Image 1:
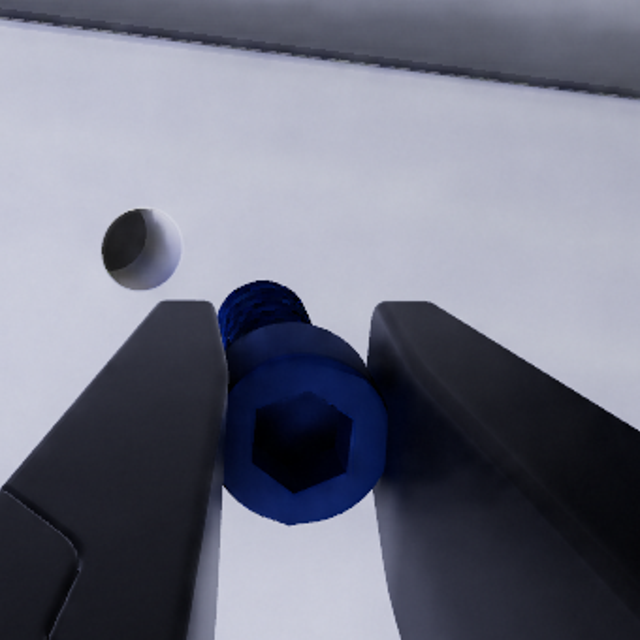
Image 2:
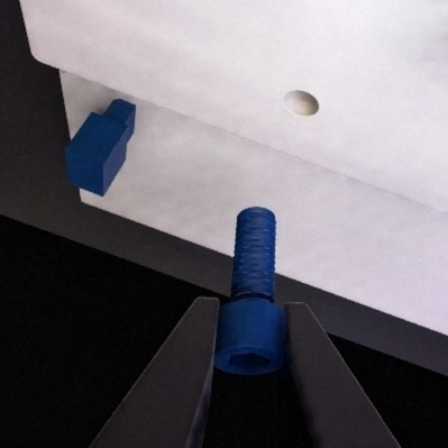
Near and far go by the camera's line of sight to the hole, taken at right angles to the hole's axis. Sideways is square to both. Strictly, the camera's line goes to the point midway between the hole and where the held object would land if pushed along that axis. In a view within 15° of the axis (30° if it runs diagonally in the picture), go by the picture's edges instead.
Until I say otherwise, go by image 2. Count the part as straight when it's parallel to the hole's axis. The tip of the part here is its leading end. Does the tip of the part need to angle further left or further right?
Further right

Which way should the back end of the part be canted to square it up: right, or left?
It should be canted left.

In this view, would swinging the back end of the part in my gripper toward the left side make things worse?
No

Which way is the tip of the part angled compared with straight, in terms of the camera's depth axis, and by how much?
Away from the camera, 7°

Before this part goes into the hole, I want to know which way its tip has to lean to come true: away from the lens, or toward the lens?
Toward the lens

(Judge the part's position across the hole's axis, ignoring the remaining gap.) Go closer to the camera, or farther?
Farther.

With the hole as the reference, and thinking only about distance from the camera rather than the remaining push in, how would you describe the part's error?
Closer to the camera than the target

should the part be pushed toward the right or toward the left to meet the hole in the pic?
toward the right
